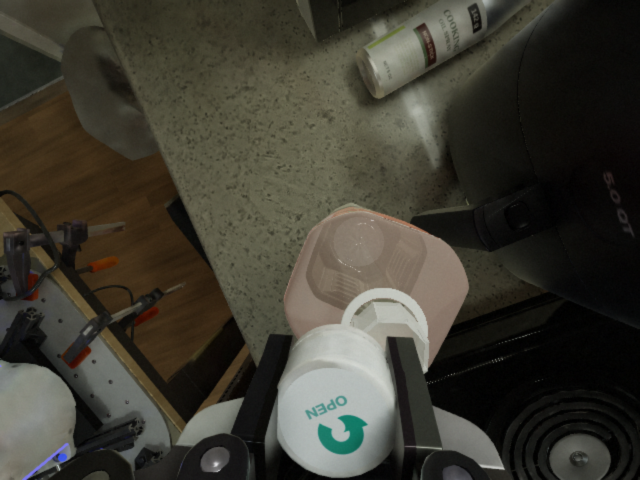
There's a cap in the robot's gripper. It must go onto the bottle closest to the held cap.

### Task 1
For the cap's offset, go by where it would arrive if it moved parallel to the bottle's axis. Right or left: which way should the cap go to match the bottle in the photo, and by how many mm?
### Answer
Right, 16.7 mm
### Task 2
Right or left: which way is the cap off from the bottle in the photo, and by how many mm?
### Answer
Left, 16.7 mm
